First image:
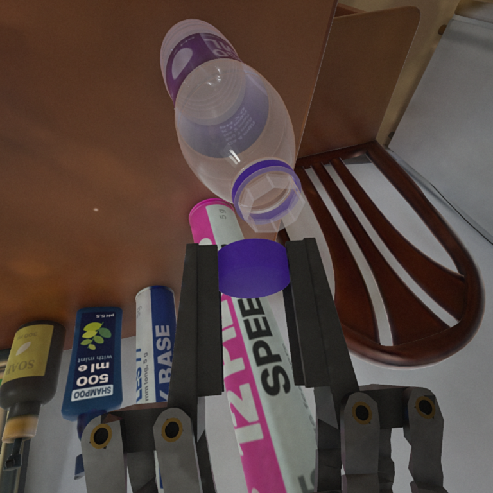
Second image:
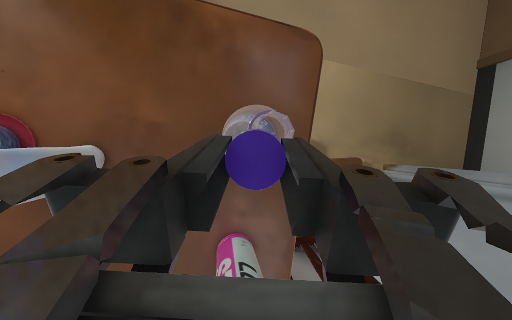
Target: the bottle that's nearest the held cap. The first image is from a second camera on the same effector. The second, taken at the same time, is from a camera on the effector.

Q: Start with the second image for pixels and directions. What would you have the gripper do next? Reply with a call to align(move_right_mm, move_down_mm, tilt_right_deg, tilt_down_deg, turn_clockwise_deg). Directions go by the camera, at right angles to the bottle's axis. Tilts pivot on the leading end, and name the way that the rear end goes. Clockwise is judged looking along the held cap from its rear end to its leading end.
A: align(14.1, -15.8, 12, -8, 0)
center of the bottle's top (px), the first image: (275, 210)
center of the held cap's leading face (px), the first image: (251, 259)
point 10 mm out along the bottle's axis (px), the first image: (283, 226)
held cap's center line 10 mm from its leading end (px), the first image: (253, 280)
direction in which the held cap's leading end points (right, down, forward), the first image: [-0.07, -0.83, 0.55]
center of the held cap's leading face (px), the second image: (255, 157)
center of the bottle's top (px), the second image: (274, 132)
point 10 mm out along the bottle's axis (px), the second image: (279, 130)
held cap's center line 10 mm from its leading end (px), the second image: (255, 160)
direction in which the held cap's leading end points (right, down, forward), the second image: [0.02, -0.18, 0.98]
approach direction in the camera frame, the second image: [-0.19, -0.05, 0.98]
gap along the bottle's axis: 10 mm
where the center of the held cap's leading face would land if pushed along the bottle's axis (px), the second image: (252, 156)
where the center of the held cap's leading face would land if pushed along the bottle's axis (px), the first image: (244, 243)
